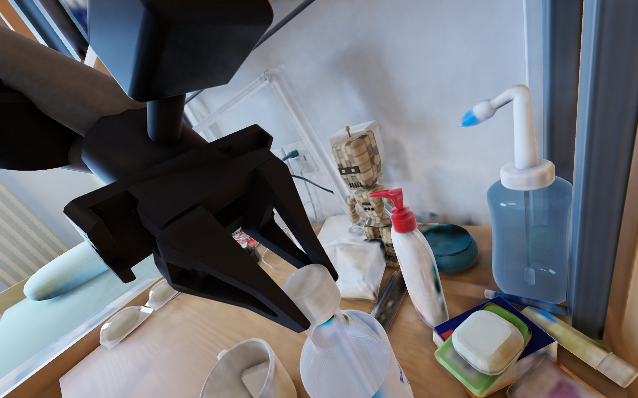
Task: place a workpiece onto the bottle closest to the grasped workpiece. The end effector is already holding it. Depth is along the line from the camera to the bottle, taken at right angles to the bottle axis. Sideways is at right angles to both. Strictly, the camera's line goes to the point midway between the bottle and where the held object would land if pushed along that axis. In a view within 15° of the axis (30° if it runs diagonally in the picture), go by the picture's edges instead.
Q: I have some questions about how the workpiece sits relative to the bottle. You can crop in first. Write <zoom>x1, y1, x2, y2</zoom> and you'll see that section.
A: <zoom>290, 250, 390, 350</zoom>
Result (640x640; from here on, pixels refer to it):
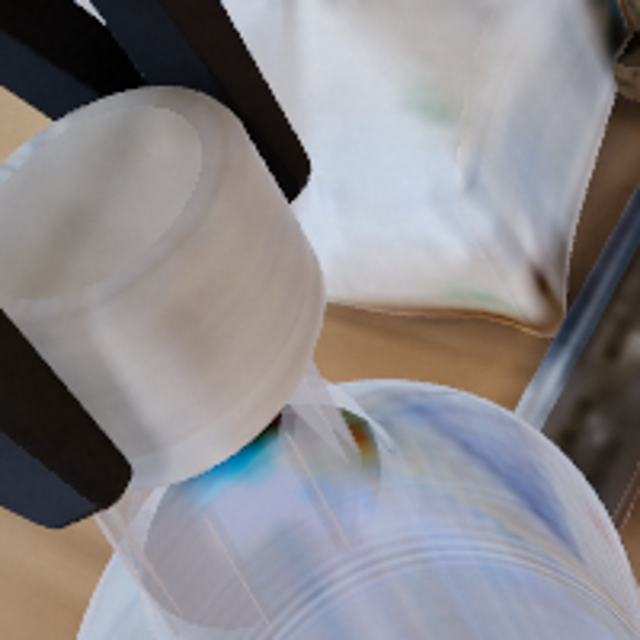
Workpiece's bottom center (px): (182, 354)
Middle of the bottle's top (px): (181, 402)
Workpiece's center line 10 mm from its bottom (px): (134, 274)
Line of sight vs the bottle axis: 44°
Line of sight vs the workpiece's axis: 49°
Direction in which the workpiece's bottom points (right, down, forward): [0.42, 0.85, 0.32]
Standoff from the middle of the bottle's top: 3.6 mm
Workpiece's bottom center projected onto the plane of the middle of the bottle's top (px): (197, 380)
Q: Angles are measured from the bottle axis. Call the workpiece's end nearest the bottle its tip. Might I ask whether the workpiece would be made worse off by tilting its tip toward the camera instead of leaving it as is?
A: Yes
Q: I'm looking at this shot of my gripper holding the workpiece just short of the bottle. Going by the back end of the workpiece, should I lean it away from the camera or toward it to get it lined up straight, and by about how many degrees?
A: Toward the camera, 4°
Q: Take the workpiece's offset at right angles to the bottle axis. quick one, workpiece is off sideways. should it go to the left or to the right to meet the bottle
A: to the left
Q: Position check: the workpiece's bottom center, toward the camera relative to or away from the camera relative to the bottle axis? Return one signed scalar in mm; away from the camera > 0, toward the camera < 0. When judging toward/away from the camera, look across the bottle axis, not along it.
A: 1.0
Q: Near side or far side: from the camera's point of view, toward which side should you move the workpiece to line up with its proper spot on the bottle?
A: Near side
